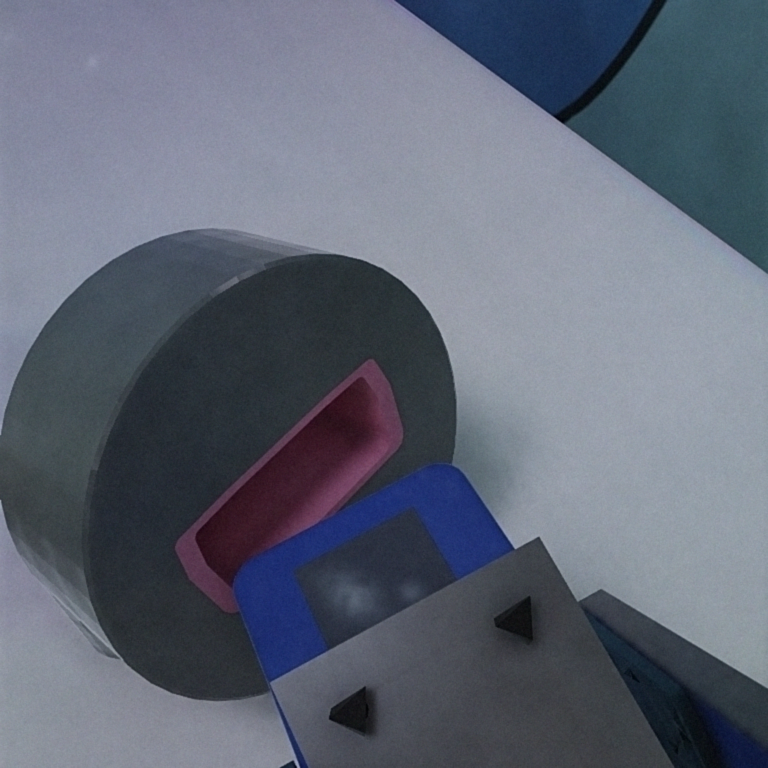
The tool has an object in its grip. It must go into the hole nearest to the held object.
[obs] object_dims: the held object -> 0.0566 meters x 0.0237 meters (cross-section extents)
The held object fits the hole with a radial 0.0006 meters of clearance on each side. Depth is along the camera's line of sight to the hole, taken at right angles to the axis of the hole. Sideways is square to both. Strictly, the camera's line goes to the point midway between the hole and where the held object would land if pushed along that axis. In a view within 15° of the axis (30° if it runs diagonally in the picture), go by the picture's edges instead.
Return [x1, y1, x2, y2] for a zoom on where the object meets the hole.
[150, 210, 620, 680]
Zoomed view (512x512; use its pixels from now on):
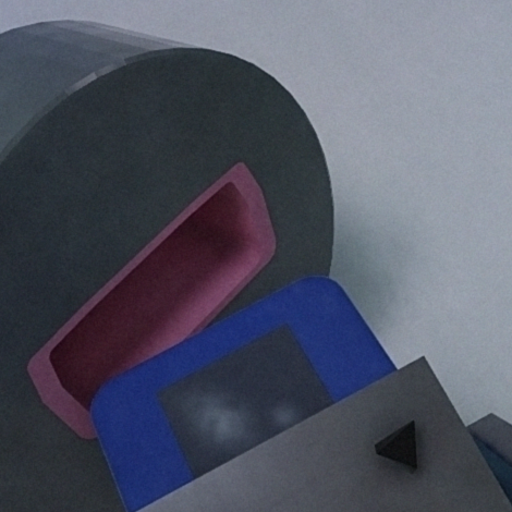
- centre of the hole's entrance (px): (165,299)
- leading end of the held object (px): (217,351)
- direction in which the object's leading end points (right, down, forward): [-0.41, -0.62, 0.67]
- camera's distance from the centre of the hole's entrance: 22.1 cm
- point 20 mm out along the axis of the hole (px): (226,331)
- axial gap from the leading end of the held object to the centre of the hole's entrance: 18.3 mm
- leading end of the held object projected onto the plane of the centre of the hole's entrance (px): (162,320)
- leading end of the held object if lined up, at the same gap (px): (221,328)
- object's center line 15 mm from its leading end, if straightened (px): (268,379)
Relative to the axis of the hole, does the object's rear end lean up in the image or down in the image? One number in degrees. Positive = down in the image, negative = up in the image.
26.8
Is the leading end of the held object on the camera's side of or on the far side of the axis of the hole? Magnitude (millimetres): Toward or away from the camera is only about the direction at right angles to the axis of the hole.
far side, 2.2 mm
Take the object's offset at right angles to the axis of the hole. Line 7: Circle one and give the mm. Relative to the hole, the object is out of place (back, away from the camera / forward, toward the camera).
Back, away from the camera, 2.2 mm
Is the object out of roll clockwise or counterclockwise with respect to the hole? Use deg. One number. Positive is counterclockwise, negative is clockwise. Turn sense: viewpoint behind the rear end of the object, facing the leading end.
0.7
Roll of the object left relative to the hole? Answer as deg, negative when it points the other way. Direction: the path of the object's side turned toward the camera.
0.7
